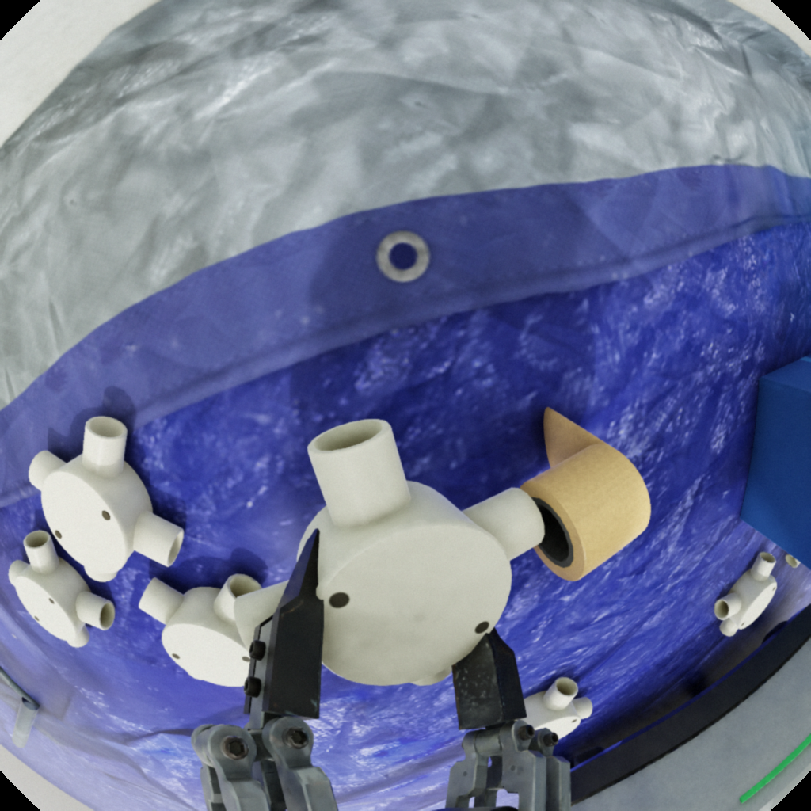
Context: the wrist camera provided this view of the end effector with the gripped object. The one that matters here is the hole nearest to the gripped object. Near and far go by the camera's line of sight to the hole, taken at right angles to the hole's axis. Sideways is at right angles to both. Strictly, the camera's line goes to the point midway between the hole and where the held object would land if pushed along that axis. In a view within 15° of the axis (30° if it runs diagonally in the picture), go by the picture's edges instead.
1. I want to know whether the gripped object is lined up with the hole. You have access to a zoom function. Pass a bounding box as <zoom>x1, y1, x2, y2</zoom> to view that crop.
<zoom>220, 350, 580, 710</zoom>
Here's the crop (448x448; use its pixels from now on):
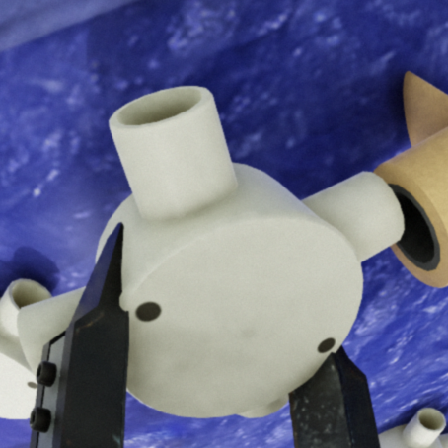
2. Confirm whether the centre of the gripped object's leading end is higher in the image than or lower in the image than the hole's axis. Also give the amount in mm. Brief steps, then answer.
Leading end at (380, 206), hole at (408, 228)
Gap along the axis ≈ 4.2 mm
Pushed straight in, it lands at (391, 200)
Its miss has a component of 32.9 px toward the top of the picture
Scale that way ≈ 3.14 px/mm
Offset = 32.9 / 3.14 = 10.5 mm
=> 10.5 mm higher
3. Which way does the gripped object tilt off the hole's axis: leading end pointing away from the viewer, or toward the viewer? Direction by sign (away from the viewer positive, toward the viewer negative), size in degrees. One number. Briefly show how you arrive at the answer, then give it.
If it were straight, the gripped object would be seen about 68° from end-on
It's seen about 63° from end-on
Its rear end leans 68 - 63 = 5° toward the viewer, so its leading end points away from the viewer
=> 5
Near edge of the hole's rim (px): (425, 219)
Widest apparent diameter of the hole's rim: 80 px
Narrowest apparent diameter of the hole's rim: 34 px
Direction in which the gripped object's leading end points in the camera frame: [0.91, -0.31, 0.28]
